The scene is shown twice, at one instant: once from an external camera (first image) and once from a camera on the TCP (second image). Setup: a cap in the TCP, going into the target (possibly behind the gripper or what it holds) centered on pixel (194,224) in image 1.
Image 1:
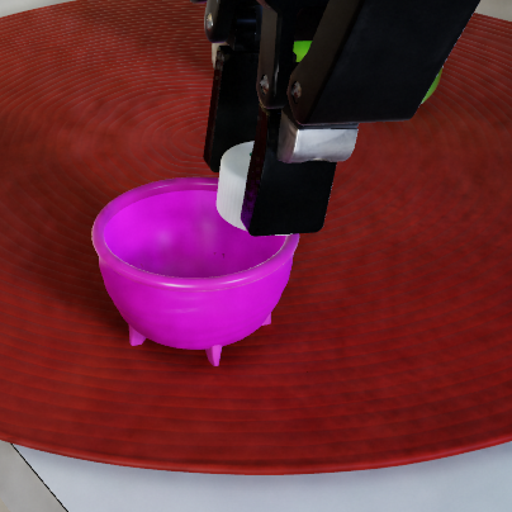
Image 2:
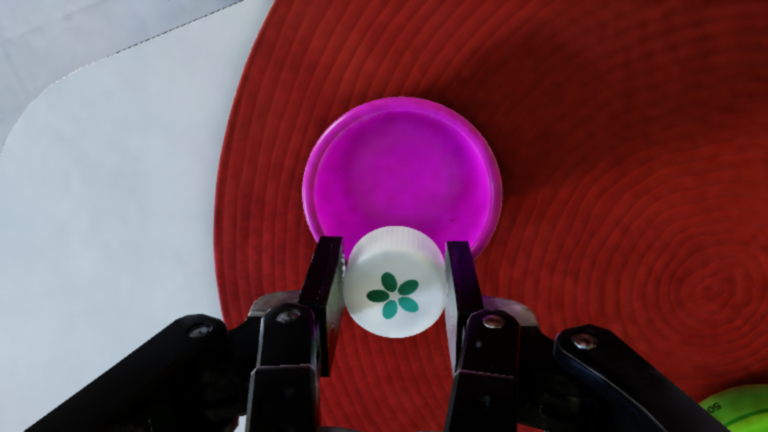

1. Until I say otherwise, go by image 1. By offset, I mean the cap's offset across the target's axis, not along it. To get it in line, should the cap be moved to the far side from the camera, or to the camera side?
To the camera side, 5.7 mm.
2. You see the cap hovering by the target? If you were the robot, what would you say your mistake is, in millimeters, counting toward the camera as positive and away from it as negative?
-5.7 mm
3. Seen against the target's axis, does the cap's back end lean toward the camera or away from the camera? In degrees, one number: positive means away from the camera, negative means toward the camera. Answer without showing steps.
1
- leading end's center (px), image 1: (267, 210)
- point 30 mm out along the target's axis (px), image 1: (193, 131)
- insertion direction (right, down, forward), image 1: [0.09, 0.85, 0.52]
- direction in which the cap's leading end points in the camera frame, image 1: [0.01, 0.86, 0.52]
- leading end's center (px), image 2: (396, 268)
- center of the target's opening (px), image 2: (401, 199)
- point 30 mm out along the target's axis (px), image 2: (399, 235)
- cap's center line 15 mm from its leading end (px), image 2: (394, 294)
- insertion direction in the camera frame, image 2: [0.04, -0.32, 0.95]
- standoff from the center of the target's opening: 1.6 mm
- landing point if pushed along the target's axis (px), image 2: (396, 266)
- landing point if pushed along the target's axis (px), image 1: (267, 215)
